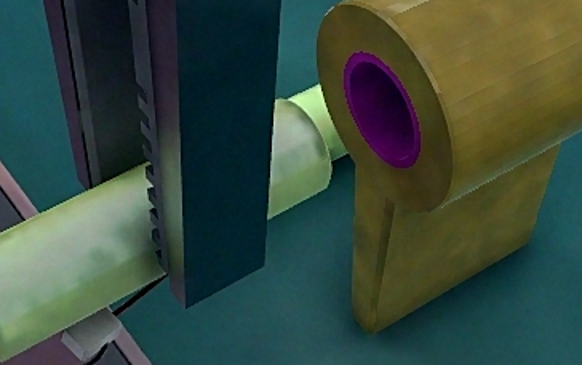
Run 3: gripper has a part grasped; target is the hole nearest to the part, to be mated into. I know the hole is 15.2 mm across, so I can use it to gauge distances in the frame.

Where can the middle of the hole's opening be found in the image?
[381, 111]
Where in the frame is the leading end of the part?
[306, 141]
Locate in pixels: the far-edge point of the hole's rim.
[359, 121]
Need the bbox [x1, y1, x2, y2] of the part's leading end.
[277, 94, 336, 186]
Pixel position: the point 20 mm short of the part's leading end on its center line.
[186, 202]
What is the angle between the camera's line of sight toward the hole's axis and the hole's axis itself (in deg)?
62
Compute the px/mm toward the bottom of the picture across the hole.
7.0
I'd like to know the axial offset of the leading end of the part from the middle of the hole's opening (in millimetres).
10.5
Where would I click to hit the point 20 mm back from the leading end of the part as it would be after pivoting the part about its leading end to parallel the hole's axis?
[185, 199]
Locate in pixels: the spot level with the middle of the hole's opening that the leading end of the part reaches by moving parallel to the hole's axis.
[364, 113]
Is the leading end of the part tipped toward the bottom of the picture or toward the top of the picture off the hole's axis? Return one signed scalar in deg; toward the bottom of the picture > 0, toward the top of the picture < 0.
-1
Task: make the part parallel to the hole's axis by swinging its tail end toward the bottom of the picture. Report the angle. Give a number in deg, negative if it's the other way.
-1
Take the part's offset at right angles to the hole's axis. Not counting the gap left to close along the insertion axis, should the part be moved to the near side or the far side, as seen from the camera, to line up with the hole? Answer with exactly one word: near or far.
near
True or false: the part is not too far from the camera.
False
